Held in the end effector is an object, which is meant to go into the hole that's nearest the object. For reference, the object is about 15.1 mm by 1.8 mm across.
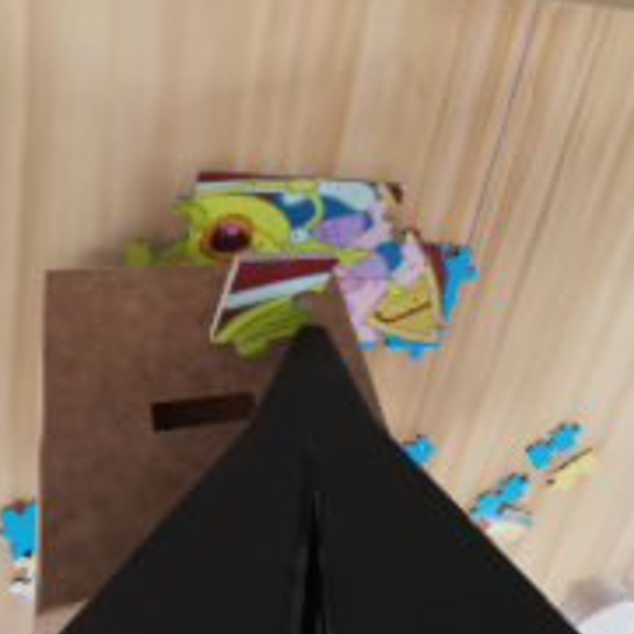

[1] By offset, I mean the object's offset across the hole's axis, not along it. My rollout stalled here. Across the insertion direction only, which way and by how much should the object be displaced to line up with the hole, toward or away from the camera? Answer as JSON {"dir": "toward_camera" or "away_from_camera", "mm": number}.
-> {"dir": "toward_camera", "mm": 3}

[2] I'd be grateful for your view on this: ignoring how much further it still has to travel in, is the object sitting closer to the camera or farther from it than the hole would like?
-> farther

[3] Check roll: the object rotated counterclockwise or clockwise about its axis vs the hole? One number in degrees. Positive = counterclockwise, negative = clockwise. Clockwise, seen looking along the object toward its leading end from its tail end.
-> 0

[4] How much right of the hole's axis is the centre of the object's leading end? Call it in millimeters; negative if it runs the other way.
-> 3

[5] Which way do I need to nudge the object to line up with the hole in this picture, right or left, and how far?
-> Left, 3 mm

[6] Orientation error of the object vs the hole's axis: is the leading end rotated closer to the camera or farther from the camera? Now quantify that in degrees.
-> closer, 1°

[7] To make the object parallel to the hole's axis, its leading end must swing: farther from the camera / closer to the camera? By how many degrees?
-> farther, 1°

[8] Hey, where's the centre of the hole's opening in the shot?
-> (205,411)

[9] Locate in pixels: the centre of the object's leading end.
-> (249,350)

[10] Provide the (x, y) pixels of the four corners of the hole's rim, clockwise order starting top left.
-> (150,403), (252,391), (257,417), (153,432)

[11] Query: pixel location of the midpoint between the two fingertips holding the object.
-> (313,352)

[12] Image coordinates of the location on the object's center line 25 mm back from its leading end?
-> (289,255)

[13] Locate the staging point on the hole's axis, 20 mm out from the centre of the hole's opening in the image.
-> (228,351)

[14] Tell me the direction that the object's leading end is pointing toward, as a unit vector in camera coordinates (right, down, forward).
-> [-0.31, 0.73, 0.61]

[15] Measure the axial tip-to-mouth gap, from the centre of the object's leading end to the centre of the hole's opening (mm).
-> 17 mm

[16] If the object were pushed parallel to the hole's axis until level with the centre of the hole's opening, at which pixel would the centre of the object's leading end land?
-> (228,400)
